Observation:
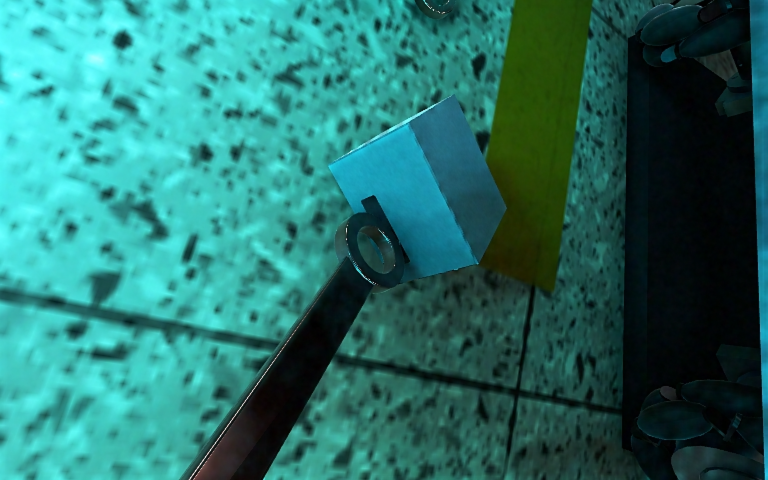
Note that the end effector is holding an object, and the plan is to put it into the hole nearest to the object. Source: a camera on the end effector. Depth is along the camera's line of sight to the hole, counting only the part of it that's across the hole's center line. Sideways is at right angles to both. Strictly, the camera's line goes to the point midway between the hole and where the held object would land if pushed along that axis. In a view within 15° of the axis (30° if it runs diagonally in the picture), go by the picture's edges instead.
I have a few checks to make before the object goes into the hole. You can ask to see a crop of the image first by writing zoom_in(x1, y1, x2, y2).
zoom_in(130, 120, 490, 480)
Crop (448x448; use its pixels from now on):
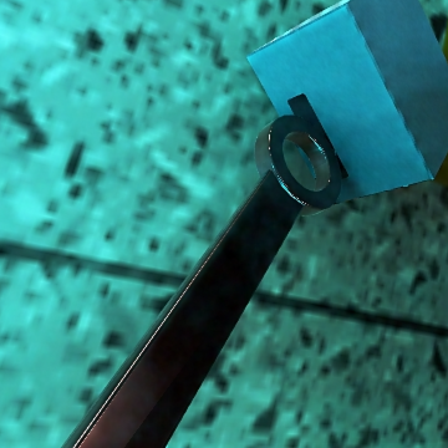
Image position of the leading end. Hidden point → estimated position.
(316, 139)
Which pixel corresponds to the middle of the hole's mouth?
(318, 138)
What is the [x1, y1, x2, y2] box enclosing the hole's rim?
[286, 92, 349, 181]
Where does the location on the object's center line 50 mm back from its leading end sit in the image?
(253, 236)
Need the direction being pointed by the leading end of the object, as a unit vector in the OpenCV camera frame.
[0.33, -0.52, 0.79]
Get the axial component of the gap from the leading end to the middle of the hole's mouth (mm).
1.0 mm
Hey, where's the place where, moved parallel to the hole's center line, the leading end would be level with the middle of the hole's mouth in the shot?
(318, 137)
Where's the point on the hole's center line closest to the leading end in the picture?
(316, 140)
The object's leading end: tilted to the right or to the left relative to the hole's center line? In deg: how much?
Left, 7 deg
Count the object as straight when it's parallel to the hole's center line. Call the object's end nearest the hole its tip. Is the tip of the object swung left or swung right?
It's swung left.
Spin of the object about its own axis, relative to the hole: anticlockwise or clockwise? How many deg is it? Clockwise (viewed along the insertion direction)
Anticlockwise, 9 deg
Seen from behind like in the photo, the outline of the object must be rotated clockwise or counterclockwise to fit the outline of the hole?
clockwise
